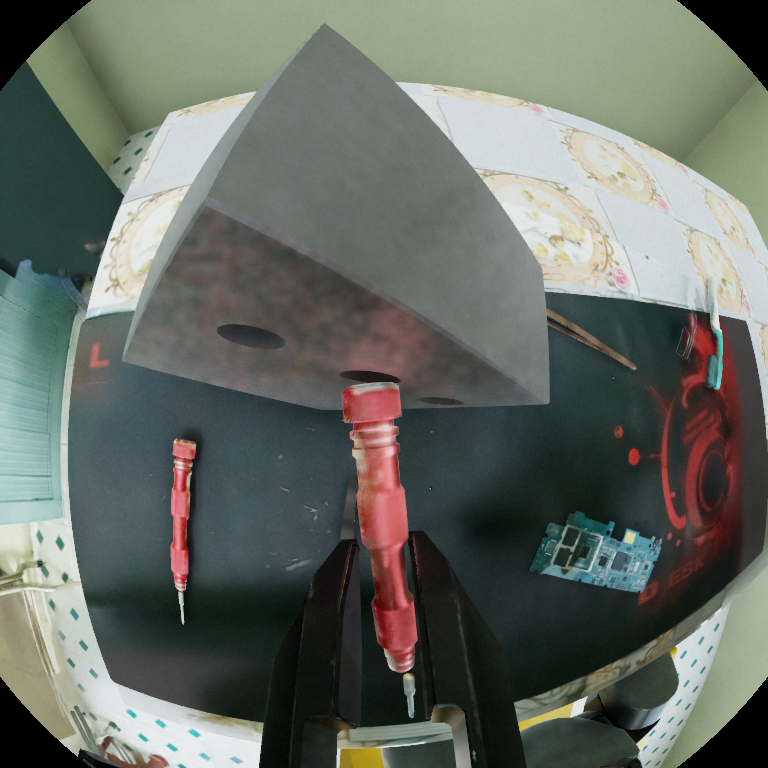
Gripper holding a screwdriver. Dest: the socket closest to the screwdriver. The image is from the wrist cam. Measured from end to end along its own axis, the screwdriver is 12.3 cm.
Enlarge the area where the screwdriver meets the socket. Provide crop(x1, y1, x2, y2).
crop(260, 320, 530, 590)
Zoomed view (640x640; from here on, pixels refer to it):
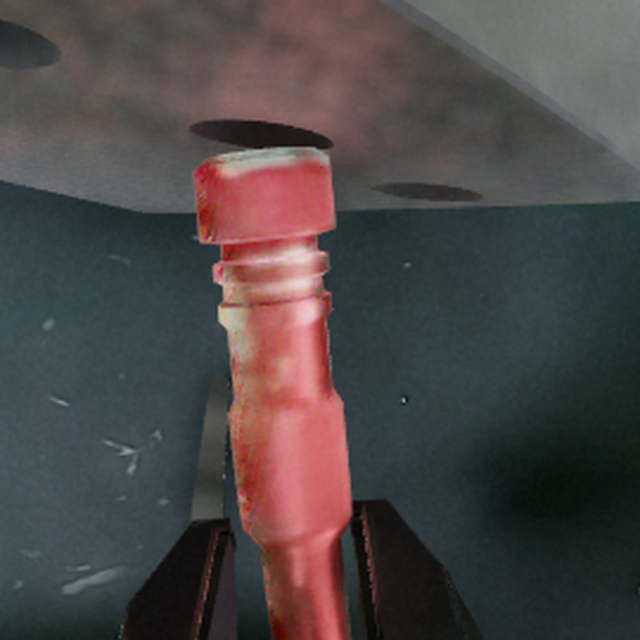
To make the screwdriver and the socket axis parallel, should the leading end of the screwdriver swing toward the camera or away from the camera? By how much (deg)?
Away, 6°
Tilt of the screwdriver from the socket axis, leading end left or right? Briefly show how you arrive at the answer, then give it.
Leading end at [260, 153]
50 mm back along its center line: [304, 566]
If it were straight, that would be at [215, 582]
The difference has a component of 89.5 px right
At about 8.57 px/mm, that's 89.5 / 8.57 = 10.4 mm
Its rear end leans asin(10.4 / 50) = 12° that way, so its leading end points left
=> Left
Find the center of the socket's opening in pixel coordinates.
[261, 136]
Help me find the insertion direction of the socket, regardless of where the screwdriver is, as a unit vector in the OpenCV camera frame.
[0.10, -0.97, 0.20]
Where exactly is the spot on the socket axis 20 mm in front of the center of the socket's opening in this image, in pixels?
[242, 310]
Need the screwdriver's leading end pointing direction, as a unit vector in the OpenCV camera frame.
[-0.10, -0.99, 0.09]
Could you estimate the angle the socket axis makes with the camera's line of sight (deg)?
77°
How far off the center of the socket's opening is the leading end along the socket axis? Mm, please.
2.1 mm
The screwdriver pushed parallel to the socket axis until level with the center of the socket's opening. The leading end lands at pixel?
[262, 136]
